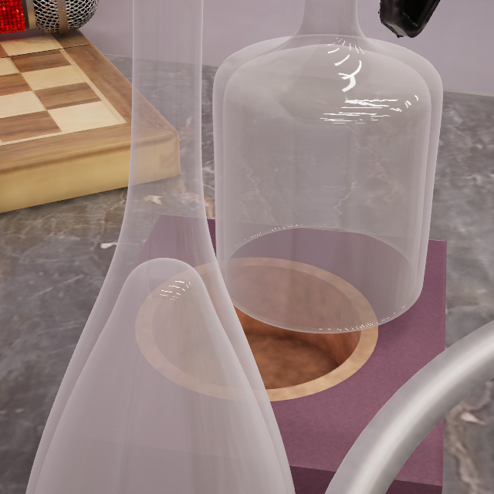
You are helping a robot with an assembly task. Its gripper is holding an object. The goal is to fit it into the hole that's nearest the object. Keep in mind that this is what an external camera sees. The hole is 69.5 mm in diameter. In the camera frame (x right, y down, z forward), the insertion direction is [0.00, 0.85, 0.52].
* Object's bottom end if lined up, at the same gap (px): x=256, y=287
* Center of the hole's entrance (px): x=256, y=321
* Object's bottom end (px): x=319, y=274
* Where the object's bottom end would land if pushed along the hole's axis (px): x=317, y=308
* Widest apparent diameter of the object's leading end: 205 px
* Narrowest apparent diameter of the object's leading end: 109 px

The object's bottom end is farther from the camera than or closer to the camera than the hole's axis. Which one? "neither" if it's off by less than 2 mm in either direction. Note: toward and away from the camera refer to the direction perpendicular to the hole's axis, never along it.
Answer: Farther

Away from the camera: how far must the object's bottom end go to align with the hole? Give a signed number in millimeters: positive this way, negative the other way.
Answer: -9
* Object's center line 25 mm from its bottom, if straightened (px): x=322, y=209

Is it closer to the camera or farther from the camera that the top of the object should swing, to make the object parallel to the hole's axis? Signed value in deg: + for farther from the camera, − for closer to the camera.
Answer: -1
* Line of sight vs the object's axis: 58°
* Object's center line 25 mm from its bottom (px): x=322, y=208

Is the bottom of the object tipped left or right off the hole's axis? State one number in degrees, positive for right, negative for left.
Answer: 0

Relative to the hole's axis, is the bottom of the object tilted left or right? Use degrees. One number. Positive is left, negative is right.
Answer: 0
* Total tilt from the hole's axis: 1°
